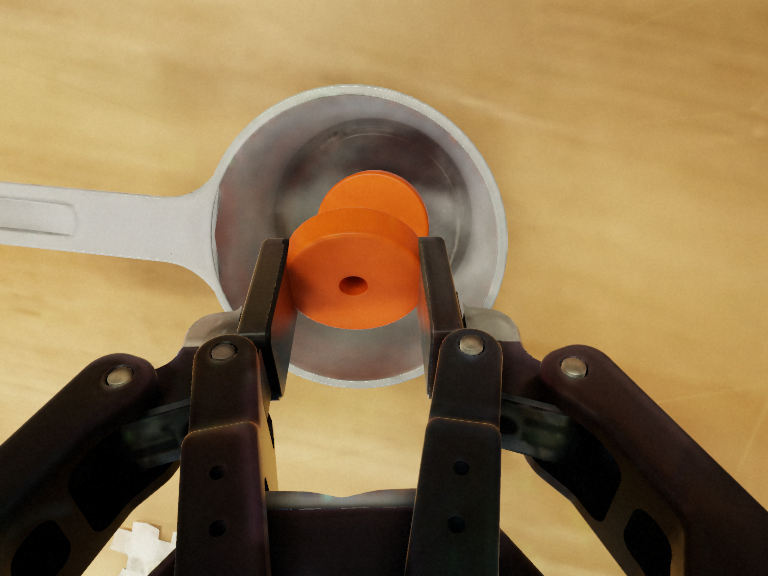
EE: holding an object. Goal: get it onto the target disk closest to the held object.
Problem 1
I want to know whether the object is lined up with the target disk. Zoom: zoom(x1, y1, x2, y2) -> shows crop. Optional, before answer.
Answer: zoom(290, 100, 570, 380)
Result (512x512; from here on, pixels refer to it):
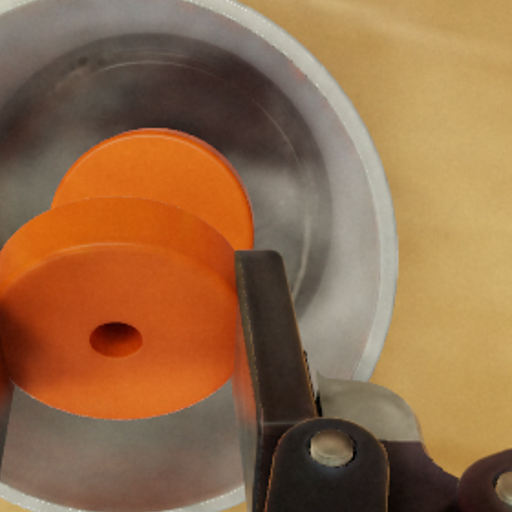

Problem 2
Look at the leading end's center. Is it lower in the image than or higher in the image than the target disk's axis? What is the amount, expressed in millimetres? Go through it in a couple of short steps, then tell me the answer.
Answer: Leading end at x=119, y=290, target disk at x=149, y=237
Gap along the axis ≈ 34.5 mm
Pushed straight on, it lands at x=146, y=250
Its miss has a component of 13.8 px down in the image
Scale that way ≈ 5.59 px/mm
Offset = 13.8 / 5.59 = 2.5 mm
Answer: 2.5 mm lower

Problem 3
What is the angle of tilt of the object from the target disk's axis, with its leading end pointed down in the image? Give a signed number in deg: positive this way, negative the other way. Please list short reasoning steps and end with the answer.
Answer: Leading end at x=119, y=290
10 mm back along its center line: x=118, y=341
If it were straight, that would be at x=109, y=305
The difference has a component of 39.0 px down in the image
At about 7.06 px/mm, that's 39.0 / 7.06 = 5.5 mm
Its back end leans asin(5.5 / 10) = 33° that way, so its leading end points up in the image
Answer: -33

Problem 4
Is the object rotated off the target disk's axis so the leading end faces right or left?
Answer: left
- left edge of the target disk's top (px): x=46, y=235
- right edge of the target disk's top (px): x=254, y=238
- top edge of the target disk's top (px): x=148, y=130
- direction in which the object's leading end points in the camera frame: [-0.02, -0.75, 0.66]
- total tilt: 34°
